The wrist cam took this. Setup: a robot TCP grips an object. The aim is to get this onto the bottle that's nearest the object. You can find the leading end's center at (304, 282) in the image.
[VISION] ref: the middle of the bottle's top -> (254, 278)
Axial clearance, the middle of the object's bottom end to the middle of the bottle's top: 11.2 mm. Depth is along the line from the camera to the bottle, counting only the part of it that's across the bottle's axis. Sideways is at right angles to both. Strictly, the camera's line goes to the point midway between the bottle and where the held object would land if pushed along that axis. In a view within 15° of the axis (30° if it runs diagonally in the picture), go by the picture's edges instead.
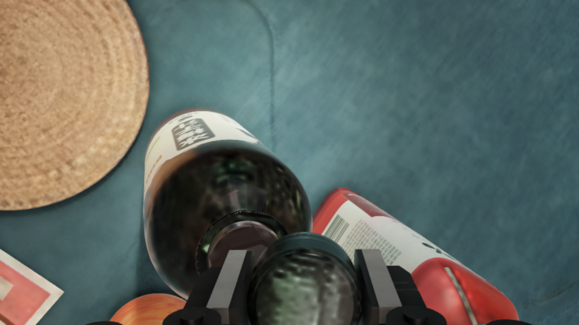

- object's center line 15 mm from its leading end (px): (304, 301)
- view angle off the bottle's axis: 25°
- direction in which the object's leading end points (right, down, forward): [0.02, -0.11, 0.99]
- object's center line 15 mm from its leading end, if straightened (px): (320, 305)
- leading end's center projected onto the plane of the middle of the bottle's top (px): (294, 267)
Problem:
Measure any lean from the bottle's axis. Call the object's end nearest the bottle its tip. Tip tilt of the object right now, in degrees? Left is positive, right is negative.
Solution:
-11°
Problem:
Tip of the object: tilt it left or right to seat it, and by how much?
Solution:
Left by 11°
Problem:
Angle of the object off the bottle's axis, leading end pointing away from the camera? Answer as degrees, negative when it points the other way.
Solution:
12
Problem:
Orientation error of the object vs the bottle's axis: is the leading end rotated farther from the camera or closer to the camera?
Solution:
farther
